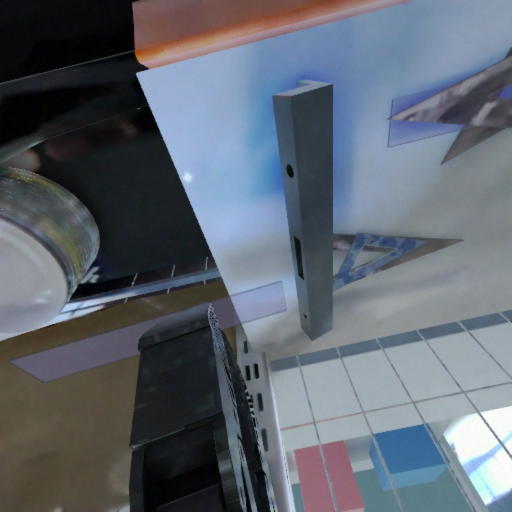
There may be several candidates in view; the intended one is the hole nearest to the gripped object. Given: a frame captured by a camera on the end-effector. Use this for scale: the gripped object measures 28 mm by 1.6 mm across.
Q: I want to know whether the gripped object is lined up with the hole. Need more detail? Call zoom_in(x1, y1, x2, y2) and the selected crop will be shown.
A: zoom_in(180, 200, 360, 380)
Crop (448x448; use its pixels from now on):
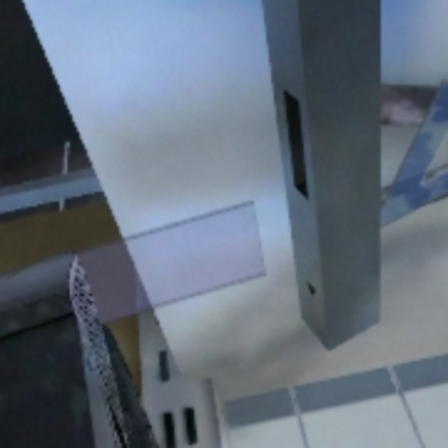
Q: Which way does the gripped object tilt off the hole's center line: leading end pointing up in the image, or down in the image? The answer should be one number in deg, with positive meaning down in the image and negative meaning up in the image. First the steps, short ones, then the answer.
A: Leading end at [259, 239]
30 mm back along its center line: [144, 273]
If it were straight, that would be at [152, 295]
The difference has a component of 21.9 px up in the image
At about 4.16 px/mm, that's 21.9 / 4.16 = 5.3 mm
Its rear end leans asin(5.3 / 30) = 10° that way, so its leading end points down in the image
Final answer: +10
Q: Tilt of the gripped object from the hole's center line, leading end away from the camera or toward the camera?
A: Toward
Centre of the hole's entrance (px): [296, 147]
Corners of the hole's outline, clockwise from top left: [283, 88], [299, 101], [308, 200], [294, 186]
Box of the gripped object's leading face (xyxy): [252, 199, 266, 276]
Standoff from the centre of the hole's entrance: 19.5 mm
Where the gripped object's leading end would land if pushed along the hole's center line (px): [323, 206]
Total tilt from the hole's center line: 14°
